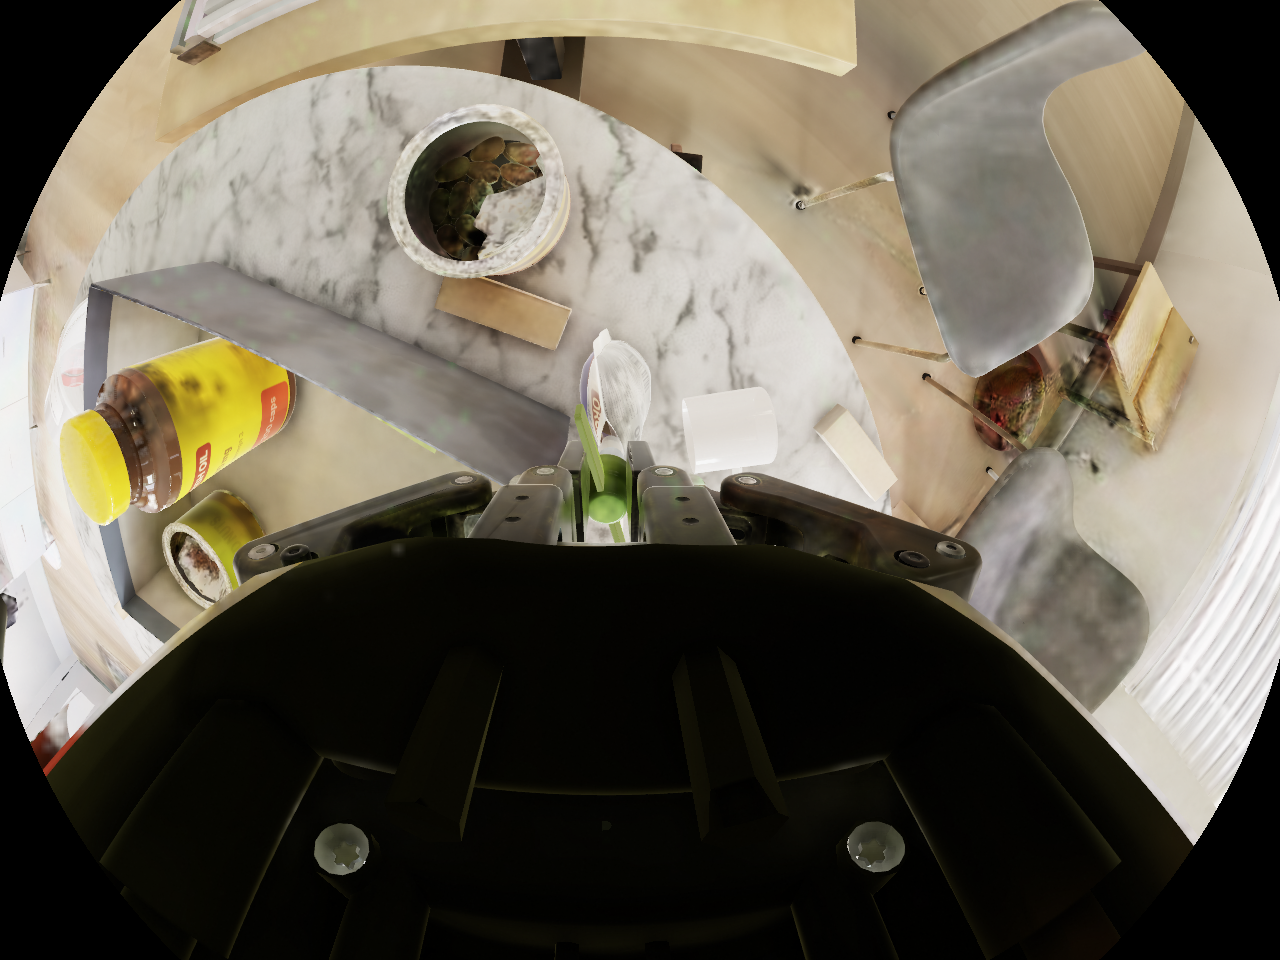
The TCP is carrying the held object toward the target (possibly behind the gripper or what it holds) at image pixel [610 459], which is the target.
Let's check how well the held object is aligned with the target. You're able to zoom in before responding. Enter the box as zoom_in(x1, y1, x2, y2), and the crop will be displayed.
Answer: zoom_in(550, 430, 660, 540)
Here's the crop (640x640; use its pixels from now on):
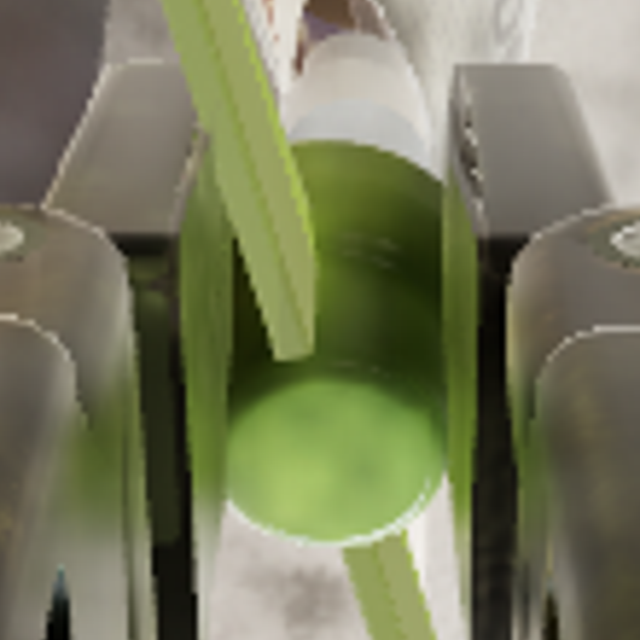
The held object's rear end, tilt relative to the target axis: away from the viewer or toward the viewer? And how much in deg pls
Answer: 10 deg away
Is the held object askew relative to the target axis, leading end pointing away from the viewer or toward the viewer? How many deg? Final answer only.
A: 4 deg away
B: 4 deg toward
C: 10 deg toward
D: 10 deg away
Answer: C
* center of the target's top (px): [353, 172]
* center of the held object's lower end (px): [328, 246]
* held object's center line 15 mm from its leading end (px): [324, 401]
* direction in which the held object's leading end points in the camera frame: [-0.04, -0.58, 0.82]
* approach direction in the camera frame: [-0.07, -0.42, 0.90]
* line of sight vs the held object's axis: 34 deg
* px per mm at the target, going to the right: 15.9
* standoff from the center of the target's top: 11 mm
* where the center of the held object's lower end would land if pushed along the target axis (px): [327, 176]
